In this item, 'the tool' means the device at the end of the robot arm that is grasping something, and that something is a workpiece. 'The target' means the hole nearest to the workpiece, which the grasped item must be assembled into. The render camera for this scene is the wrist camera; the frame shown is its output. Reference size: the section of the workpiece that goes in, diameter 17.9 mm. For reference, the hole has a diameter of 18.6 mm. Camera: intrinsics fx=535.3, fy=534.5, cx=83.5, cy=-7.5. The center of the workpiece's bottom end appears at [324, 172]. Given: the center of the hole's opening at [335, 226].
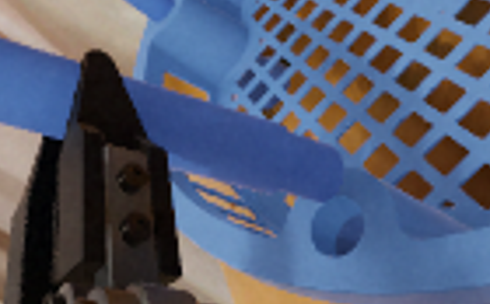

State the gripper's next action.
Tilt the workpiece's back end 16 deg up in the image, pivoting on its leading end. Move the workpiece 11.5 mm down in the image and 2.9 mm towards the camera. Then guide it straight in.
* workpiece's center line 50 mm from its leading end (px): [184, 133]
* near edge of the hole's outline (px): [358, 242]
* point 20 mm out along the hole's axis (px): [291, 196]
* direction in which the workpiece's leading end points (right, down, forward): [0.91, 0.32, 0.26]
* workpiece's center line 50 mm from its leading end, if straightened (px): [207, 90]
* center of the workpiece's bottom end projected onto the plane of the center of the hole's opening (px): [349, 190]
